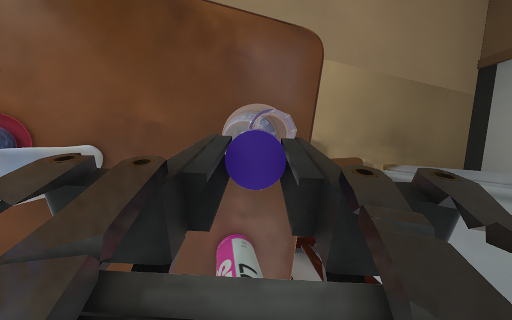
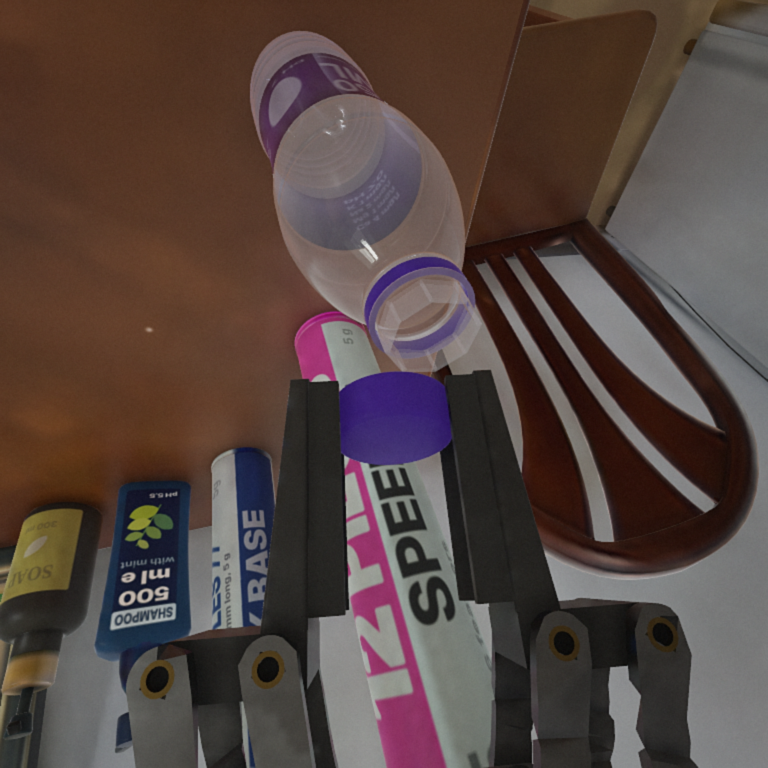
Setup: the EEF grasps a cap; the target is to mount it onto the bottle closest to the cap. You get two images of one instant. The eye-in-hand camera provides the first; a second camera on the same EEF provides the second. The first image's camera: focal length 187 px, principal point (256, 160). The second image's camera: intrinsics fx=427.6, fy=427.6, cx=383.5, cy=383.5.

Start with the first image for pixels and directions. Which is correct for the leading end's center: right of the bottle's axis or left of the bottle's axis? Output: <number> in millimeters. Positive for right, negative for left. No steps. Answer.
-14

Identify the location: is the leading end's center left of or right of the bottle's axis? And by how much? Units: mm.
14 mm left

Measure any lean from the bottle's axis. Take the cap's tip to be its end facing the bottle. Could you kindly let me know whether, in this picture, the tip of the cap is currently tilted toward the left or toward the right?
The tip is tilted toward the right.

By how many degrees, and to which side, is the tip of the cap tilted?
11.8° to the right

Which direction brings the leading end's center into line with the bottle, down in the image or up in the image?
up

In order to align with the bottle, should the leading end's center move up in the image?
yes

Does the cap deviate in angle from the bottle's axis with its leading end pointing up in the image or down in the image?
up
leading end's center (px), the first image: (255, 157)
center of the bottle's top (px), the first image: (276, 131)
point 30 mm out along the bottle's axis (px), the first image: (295, 125)
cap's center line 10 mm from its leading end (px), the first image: (255, 160)
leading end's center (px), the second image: (391, 404)
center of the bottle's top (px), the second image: (434, 338)
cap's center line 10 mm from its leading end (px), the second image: (394, 436)
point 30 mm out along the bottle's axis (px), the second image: (480, 425)
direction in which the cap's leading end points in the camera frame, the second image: [-0.07, -0.83, 0.55]
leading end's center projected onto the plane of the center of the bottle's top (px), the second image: (385, 388)
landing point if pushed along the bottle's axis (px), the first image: (253, 157)

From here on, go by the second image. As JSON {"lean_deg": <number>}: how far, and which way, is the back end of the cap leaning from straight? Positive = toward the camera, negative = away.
{"lean_deg": -3.9}

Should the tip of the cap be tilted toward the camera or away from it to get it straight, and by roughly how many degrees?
Away from the camera, 3.9°

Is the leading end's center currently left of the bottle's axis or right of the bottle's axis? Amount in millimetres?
18 mm left
